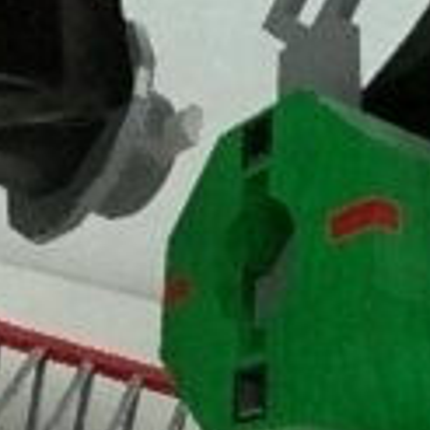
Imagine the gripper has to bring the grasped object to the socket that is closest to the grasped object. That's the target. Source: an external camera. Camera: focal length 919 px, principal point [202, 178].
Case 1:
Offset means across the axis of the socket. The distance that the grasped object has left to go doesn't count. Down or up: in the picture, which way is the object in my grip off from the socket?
up
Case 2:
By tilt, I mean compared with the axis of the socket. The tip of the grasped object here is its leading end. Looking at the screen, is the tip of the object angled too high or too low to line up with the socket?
Too low
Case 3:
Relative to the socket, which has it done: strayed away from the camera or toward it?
toward
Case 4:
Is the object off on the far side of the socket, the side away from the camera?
No
